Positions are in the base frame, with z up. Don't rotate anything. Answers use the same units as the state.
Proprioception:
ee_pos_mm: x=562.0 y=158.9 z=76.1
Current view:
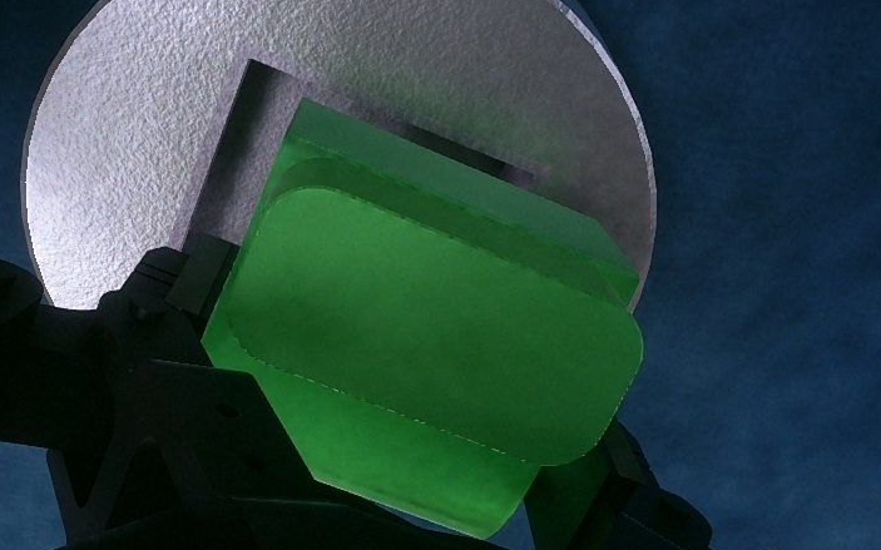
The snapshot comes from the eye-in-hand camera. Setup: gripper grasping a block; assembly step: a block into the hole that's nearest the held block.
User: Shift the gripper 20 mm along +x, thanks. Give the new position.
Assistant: x=582.0 y=158.9 z=76.1
